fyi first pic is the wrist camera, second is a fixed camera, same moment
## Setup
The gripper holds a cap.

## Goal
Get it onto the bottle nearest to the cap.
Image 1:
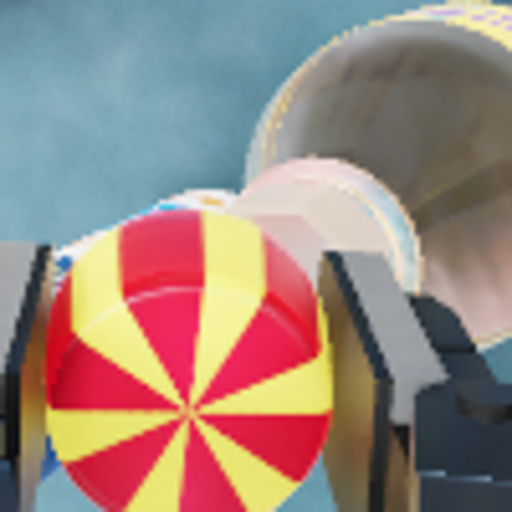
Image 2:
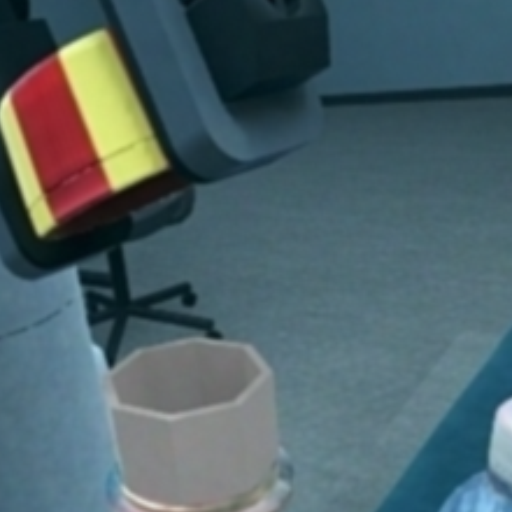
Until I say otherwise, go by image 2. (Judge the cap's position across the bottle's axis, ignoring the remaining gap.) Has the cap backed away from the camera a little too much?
No

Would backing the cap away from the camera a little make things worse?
No

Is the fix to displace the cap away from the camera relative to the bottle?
Yes

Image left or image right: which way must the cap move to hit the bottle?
Image right

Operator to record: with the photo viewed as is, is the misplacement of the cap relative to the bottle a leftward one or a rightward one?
Leftward

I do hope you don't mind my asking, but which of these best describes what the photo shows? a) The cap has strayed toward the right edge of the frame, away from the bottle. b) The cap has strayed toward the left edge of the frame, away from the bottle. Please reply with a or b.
b

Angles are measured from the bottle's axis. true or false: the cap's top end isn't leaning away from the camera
false

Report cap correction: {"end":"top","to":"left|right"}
{"end":"top","to":"right"}
